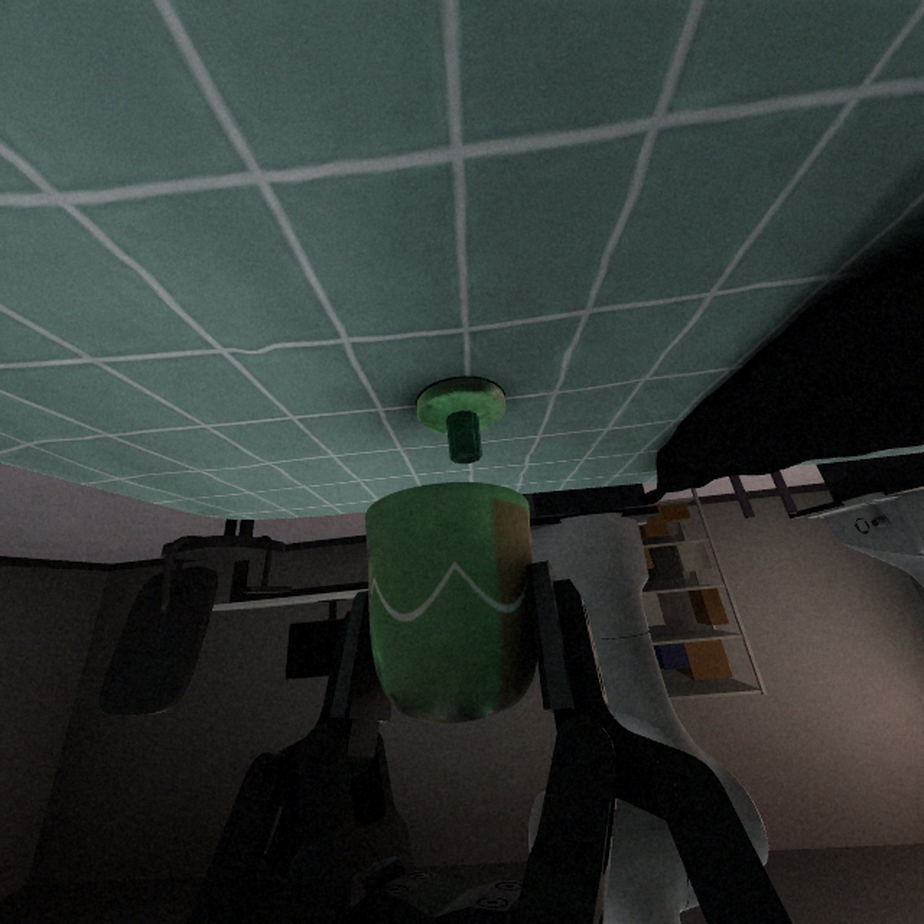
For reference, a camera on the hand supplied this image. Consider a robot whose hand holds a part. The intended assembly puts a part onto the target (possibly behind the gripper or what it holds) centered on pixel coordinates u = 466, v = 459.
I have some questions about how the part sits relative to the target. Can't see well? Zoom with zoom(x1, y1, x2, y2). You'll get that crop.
zoom(310, 400, 580, 670)
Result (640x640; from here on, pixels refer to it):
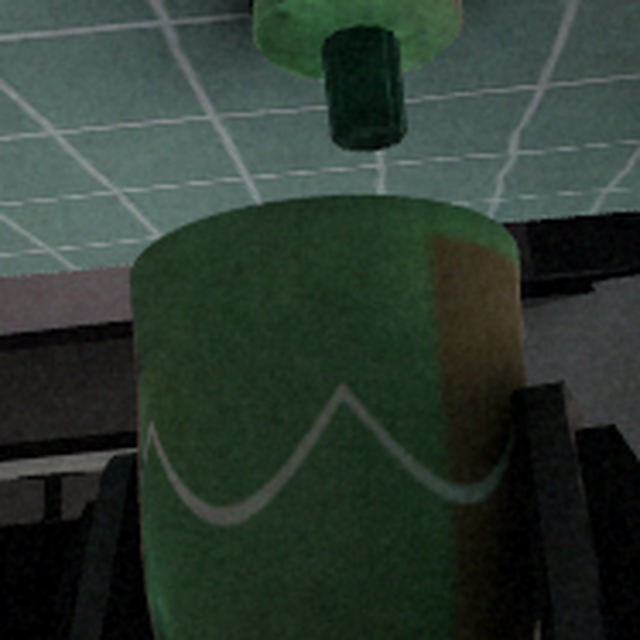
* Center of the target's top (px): (369, 141)
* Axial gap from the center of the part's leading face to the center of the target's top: 22.5 mm
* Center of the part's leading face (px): (325, 269)
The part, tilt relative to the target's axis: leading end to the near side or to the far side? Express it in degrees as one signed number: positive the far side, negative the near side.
+6
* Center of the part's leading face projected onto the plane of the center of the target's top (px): (315, 139)
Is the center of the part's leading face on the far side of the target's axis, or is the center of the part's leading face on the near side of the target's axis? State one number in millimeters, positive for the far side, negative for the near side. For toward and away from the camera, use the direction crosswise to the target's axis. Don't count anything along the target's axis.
-3.3
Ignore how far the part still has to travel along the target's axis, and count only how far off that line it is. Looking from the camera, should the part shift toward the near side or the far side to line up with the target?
Far side
